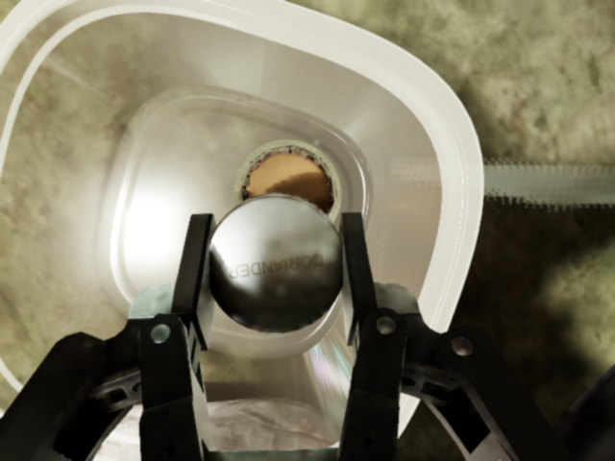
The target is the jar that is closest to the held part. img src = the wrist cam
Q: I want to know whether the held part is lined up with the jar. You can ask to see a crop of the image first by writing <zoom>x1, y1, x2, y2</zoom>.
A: <zoom>90, 90, 410, 410</zoom>
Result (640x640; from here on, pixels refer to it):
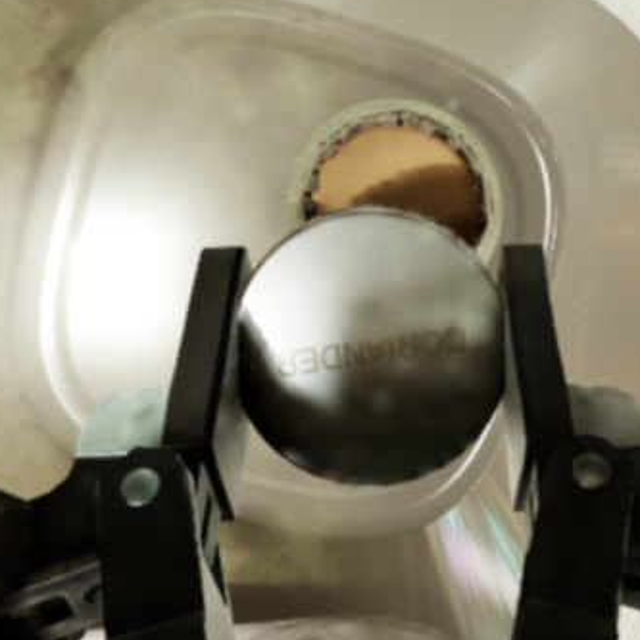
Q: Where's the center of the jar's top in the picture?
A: (394, 215)
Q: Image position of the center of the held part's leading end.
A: (373, 336)
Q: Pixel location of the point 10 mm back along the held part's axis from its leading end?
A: (371, 346)
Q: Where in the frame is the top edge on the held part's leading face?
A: (372, 204)
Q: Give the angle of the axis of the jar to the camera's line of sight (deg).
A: 5 deg
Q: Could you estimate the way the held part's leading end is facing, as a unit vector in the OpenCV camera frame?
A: [-0.03, -0.09, 1.00]
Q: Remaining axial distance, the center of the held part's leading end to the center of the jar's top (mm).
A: Can't tell exactly from nearly end-on: probably 0 to 11 mm. A side view would help.
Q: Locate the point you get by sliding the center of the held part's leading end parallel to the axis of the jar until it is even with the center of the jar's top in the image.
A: (375, 326)
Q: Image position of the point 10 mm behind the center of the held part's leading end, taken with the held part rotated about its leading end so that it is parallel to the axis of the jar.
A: (371, 350)
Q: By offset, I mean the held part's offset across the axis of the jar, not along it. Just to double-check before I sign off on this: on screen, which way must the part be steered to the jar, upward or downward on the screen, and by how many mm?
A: Upward, 19.9 mm
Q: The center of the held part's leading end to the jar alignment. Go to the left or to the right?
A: Right
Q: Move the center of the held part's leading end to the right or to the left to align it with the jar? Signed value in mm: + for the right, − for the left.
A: 3.5
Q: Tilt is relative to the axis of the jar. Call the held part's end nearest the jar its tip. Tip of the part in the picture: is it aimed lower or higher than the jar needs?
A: lower
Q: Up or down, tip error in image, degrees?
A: Down 4°
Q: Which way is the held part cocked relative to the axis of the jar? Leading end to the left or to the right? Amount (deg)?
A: 0 deg
